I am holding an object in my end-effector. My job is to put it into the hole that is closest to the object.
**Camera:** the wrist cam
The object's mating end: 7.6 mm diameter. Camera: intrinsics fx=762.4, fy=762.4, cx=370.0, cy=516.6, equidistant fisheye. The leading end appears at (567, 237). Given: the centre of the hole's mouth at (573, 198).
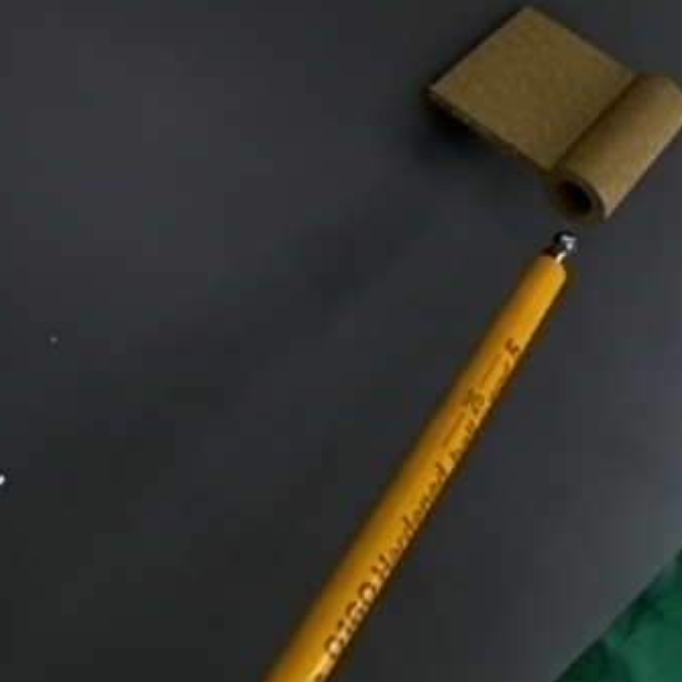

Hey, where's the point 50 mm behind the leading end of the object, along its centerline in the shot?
(463, 407)
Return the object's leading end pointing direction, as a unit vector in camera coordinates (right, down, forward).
[0.50, -0.79, 0.36]
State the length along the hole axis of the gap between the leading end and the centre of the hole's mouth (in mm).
3 mm
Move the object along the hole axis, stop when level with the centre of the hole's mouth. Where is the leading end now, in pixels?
(575, 228)
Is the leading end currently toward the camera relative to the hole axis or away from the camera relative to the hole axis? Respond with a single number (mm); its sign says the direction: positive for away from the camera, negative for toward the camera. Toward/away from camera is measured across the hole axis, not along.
8
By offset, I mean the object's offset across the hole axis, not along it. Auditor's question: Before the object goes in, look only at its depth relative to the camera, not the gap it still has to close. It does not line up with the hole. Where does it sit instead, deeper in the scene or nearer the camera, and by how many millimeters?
Deeper in the scene, 8 mm
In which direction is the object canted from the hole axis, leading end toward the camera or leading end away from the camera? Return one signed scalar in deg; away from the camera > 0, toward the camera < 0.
13
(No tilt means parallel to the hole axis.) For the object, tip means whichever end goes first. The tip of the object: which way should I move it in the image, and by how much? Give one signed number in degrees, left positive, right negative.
-5°
